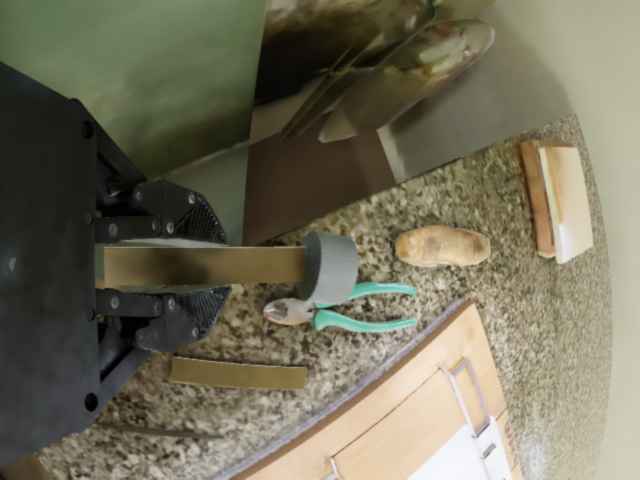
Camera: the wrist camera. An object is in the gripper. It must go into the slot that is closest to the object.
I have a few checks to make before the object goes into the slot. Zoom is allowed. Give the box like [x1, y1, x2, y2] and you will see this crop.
[160, 170, 350, 360]
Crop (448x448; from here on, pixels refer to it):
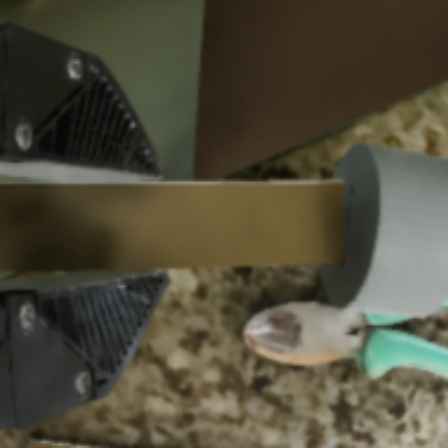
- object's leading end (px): [344, 221]
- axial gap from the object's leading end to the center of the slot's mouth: 5.5 mm
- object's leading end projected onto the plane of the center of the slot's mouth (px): [361, 223]
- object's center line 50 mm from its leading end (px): [172, 225]

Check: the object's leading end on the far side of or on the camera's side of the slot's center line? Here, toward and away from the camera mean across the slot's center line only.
camera's side

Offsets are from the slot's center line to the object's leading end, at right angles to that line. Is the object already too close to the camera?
Yes

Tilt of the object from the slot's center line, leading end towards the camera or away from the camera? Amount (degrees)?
0°
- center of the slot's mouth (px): [347, 225]
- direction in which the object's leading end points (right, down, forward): [0.93, 0.00, 0.37]
